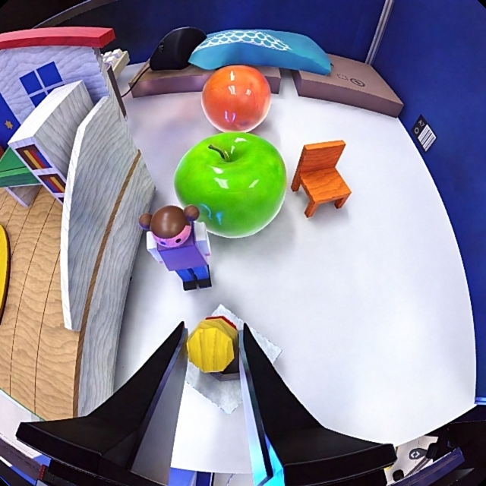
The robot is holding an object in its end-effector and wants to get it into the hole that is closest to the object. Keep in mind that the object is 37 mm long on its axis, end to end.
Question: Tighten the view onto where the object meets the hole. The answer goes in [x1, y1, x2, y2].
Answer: [180, 280, 320, 420]
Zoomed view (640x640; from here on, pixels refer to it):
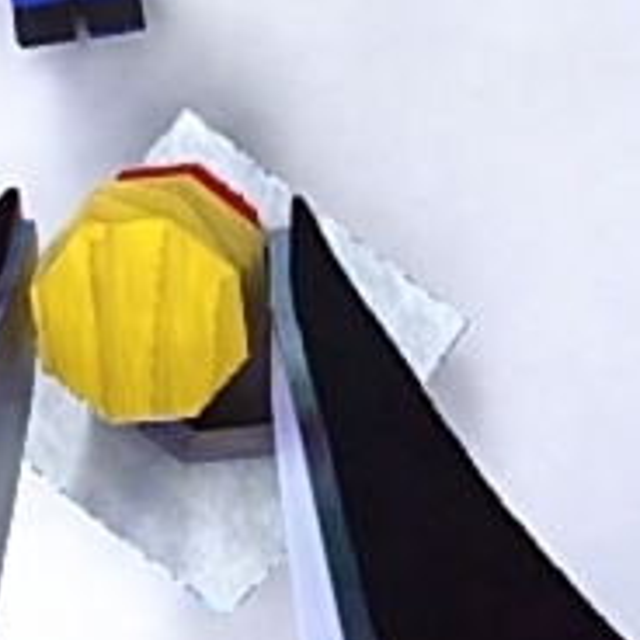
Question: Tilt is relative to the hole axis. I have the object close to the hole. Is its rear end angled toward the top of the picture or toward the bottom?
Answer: Bottom
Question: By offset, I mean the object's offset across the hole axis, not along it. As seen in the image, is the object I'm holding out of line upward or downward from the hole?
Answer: upward
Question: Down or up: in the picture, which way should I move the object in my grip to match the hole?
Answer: down
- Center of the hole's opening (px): (220, 343)
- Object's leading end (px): (173, 250)
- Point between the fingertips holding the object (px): (158, 221)
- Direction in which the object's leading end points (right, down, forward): [-0.03, 0.22, 0.98]
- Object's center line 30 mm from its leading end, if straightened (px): (147, 241)
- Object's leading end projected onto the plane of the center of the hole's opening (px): (176, 251)
